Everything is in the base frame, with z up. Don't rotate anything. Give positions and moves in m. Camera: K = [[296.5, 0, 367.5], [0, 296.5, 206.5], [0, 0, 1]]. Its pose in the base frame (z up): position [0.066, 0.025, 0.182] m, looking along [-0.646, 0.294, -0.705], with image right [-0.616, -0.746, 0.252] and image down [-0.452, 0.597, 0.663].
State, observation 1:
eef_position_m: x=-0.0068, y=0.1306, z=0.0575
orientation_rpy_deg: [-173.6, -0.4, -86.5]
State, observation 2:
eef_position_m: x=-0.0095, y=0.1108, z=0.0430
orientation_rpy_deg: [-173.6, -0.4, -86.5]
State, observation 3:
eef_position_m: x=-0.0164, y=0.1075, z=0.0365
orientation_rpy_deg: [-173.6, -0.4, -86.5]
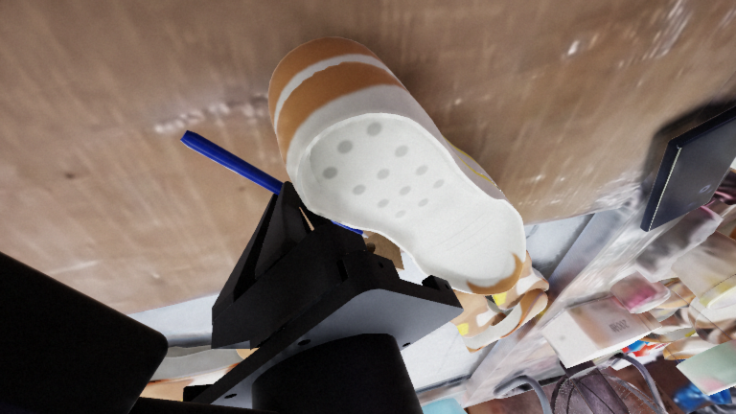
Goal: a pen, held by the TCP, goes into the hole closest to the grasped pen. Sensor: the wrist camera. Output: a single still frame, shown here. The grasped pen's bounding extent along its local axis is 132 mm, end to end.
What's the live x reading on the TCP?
-0.0164 m
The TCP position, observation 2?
x=-0.0095, y=0.1108, z=0.0430
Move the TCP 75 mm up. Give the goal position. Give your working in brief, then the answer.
Now at x=-0.0164, y=0.1075, z=0.0365
Move by x=0.0000, y=0.0000, z=0.0750
x: -0.0164 + 0.0000 = -0.0164
y: 0.1075 + 0.0000 = 0.1075
z: 0.0365 + 0.0750 = 0.1115
Answer: x=-0.0164, y=0.1075, z=0.1115
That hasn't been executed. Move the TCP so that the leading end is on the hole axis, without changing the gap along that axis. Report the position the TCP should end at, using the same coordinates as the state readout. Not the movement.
x=-0.0165, y=0.1169, z=0.0370
